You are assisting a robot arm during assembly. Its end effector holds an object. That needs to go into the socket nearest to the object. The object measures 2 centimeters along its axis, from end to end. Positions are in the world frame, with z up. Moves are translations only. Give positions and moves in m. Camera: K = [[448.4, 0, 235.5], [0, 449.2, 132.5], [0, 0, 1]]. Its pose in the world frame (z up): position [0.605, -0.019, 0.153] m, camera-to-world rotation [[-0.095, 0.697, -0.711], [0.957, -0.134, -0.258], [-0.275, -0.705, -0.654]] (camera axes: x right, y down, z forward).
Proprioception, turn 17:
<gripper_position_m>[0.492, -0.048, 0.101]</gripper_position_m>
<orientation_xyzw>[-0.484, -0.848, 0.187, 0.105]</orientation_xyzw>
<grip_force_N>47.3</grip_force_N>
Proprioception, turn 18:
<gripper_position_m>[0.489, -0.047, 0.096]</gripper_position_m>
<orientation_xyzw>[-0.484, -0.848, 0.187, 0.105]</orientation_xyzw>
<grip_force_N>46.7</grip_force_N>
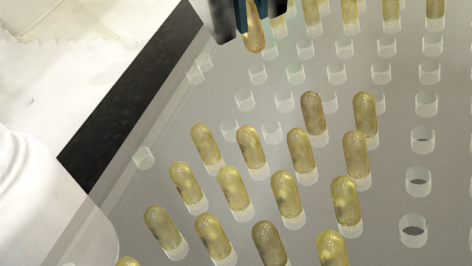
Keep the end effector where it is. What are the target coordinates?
[0.489, -0.047, 0.096]

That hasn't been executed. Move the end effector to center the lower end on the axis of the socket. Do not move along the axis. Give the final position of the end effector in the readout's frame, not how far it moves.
[0.494, -0.049, 0.096]

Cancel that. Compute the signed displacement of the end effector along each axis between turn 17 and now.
[-0.003, 0.001, -0.005]

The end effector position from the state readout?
[0.489, -0.047, 0.096]
